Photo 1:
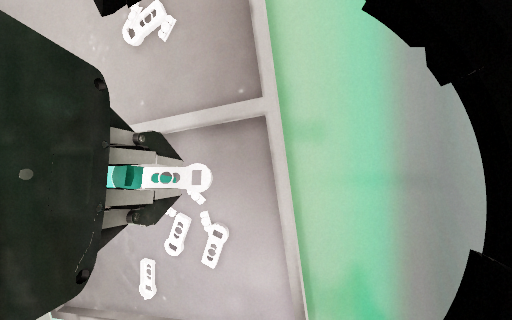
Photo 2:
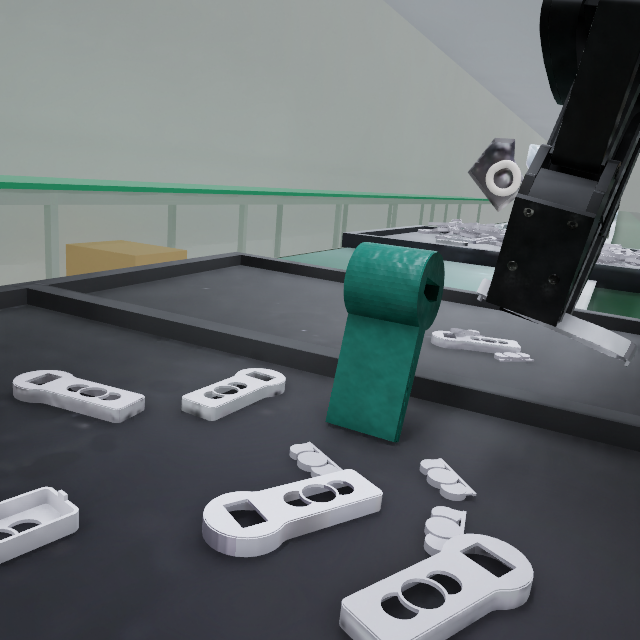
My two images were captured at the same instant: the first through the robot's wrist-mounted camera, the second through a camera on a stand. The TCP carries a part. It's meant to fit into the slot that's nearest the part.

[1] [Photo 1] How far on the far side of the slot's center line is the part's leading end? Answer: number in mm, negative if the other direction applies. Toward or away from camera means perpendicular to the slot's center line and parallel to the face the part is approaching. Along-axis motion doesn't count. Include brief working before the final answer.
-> Photo 1: leading end at (144, 178), slot at (130, 175)
Photo 2: leading end at (482, 290), slot at (431, 291)
Let g be the gap along the axis, d the offset away from photo 1's camera, and s the offset downward in photo 1
s ≈ 2.2 mm
In photo 1 it looks 10.8 mm out along the axis: 0.65 g + 0.76 d - 0.01 s = 10.8
In photo 2 it looks 19.2 mm out along the axis: 0.95 g - 0.02 d - 0.3 s = 19.2
Solving: g = 20.8 mm, d = -3.6 mm
So: -3.6

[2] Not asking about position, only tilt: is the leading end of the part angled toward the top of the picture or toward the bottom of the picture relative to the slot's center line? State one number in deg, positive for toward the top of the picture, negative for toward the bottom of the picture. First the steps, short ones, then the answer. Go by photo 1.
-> Leading end at (144, 178)
50 mm back along its center line: (202, 178)
If it were straight, that would be at (195, 178)
The difference has a component of 0.2 px toward the top of the picture
At about 1.22 px/mm, that's 0.2 / 1.22 = 0.2 mm
Its tail end leans asin(0.2 / 50) = 0° that way
So: 0

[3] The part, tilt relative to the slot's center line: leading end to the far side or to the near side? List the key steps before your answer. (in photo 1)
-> If it were straight, the part would be seen about 44° from end-on
It's seen about 59° from end-on
Its tail end leans 59 - 44 = 15° to the far side, so its leading end points to the near side
So: Near side

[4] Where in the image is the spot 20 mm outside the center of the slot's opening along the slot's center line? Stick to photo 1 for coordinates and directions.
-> (147, 175)

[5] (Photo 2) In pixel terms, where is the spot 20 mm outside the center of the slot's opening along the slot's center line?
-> (479, 299)

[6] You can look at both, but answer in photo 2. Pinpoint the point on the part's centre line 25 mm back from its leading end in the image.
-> (543, 317)

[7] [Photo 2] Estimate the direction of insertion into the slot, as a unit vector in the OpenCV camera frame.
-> [-0.87, -0.18, 0.46]

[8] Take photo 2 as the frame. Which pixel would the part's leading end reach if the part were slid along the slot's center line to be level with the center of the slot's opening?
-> (431, 282)

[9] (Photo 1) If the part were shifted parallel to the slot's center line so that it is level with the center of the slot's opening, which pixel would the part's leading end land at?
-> (126, 178)
